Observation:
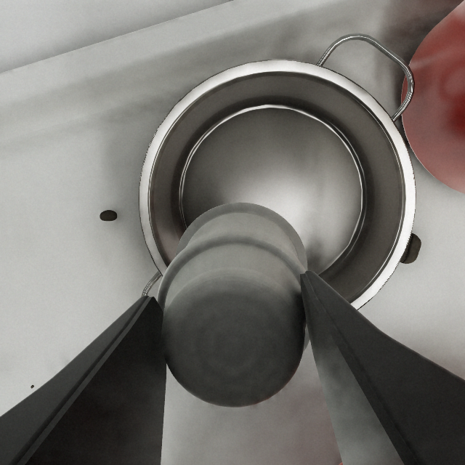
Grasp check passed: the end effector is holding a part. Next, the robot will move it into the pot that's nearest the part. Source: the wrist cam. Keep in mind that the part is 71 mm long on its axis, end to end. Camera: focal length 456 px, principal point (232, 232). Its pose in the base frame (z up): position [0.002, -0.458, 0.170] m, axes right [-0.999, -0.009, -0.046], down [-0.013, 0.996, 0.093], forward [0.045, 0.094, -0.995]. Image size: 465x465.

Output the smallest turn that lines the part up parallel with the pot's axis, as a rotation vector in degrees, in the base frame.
[3, 0, 0]

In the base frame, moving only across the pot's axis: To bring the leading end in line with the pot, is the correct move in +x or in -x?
-x

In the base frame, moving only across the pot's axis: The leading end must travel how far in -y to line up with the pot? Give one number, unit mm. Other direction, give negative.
23.3

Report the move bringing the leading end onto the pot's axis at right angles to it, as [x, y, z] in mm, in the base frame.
[-11.9, -23.3, 0.0]

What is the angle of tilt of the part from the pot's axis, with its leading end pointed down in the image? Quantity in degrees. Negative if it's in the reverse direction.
-3

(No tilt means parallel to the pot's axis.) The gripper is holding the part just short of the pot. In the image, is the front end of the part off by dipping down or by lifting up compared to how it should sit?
up

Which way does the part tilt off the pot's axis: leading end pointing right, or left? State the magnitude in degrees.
0 deg

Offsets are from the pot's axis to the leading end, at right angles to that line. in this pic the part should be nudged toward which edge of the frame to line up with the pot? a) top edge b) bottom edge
a

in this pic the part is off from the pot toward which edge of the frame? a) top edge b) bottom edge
b

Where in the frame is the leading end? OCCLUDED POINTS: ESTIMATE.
(240, 267)

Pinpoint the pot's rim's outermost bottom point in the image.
(274, 326)

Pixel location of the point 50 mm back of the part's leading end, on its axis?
(235, 312)

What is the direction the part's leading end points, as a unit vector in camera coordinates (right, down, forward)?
[0.04, -0.14, 0.99]

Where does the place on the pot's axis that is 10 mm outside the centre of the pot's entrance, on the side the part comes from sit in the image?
(276, 202)

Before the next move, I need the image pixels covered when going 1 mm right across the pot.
2.8

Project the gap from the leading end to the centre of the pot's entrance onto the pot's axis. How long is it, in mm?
Hard to tell from nearly end-on: probably 0 to 17 mm. A side view would help.

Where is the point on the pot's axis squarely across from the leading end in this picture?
(275, 202)

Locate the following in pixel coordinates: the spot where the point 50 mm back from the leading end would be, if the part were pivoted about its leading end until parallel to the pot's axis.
(234, 302)

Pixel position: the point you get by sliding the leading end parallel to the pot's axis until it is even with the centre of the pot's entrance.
(240, 265)
